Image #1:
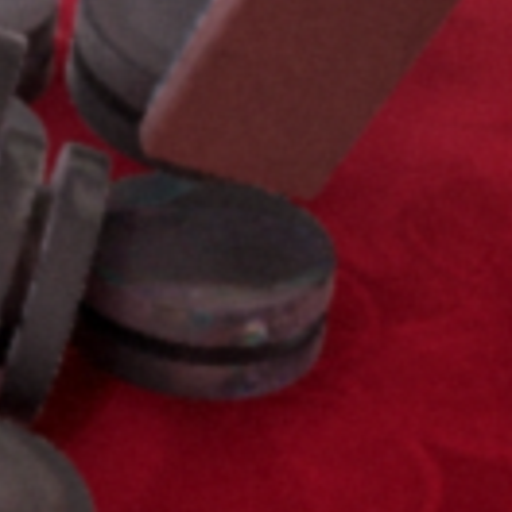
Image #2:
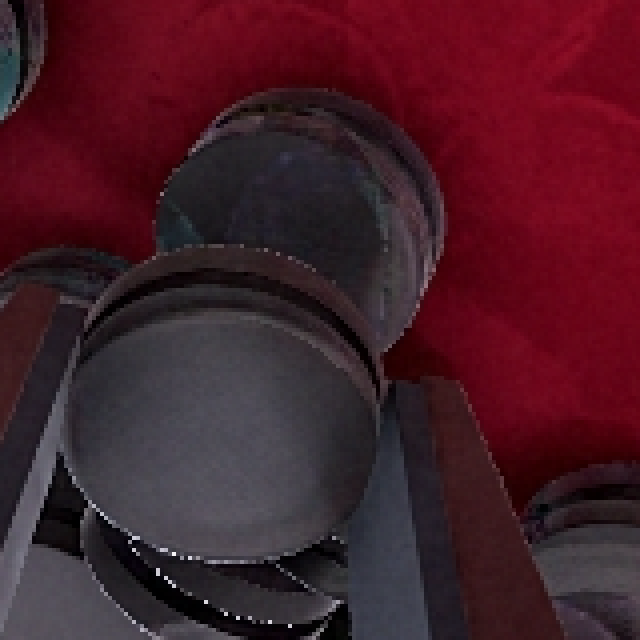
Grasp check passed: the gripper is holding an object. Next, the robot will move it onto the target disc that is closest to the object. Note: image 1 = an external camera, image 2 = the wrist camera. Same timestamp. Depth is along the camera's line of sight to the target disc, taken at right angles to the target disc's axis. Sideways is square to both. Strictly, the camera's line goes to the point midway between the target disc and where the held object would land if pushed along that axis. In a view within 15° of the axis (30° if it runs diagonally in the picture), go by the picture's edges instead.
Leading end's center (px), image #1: [205, 91]
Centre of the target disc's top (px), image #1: [201, 237]
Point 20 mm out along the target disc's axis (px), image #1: [222, 94]
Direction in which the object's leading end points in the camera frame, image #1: [-0.09, 0.75, 0.65]
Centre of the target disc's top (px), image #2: [284, 259]
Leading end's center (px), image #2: [230, 371]
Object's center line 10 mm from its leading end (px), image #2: [220, 429]
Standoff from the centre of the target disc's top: 21 mm
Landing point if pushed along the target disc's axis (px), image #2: [285, 276]
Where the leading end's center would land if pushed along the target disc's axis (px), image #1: [184, 239]

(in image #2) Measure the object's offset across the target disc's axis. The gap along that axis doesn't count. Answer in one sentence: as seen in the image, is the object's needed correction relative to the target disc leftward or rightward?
Its needed correction is leftward.

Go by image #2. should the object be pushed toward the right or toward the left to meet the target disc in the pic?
toward the left

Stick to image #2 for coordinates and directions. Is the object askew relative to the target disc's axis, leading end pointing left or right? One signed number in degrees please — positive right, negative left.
-12

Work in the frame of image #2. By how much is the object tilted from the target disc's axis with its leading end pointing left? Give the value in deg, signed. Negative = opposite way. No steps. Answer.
+12

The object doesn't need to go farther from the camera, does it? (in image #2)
No, it doesn't.

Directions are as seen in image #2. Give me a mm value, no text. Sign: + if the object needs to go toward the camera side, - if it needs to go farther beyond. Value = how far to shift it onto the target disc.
2

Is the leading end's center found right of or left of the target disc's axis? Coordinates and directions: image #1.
Left

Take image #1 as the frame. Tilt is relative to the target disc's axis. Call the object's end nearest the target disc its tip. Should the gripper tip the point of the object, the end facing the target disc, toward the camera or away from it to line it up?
Toward the camera
